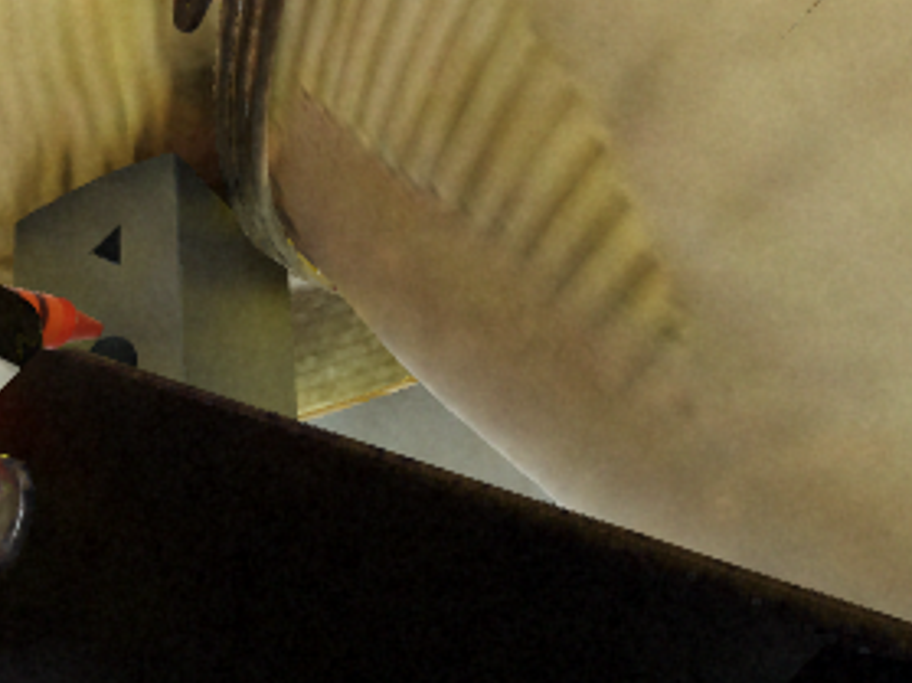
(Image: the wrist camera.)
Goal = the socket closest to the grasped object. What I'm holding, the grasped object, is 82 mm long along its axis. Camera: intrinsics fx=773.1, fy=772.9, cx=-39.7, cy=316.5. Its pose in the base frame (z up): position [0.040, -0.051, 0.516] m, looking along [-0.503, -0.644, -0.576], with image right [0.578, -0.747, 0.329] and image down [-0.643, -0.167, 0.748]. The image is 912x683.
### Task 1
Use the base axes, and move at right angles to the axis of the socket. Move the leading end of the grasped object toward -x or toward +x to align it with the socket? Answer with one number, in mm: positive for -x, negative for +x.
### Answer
4.9

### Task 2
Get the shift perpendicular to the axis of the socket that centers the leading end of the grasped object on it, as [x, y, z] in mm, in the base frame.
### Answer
[-4.9, 0.0, 1.0]

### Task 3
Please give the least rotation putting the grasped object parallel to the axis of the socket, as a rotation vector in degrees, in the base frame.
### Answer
[-3, 0, -1]

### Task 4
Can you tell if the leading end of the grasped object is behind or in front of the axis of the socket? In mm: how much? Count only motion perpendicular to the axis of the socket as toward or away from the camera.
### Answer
2.5 mm in front

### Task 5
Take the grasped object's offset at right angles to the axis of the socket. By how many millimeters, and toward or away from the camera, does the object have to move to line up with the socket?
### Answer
2.5 mm away from the camera.

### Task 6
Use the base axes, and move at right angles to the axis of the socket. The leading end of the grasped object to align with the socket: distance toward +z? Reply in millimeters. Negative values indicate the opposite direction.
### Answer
1.0

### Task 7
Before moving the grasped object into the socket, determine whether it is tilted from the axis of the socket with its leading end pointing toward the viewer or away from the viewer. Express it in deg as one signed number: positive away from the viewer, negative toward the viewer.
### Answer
2

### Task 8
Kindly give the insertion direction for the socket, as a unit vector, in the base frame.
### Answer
[0.00, -1.00, 0.00]
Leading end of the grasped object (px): (97, 330)
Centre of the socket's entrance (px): (111, 361)
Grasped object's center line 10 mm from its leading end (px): (53, 322)
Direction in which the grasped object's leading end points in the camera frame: [0.74, 0.11, 0.67]
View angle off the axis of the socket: 38 degrees

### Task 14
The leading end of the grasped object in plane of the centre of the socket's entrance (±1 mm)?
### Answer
No
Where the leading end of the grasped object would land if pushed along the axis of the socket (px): (129, 337)
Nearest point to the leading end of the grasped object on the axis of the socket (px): (79, 355)
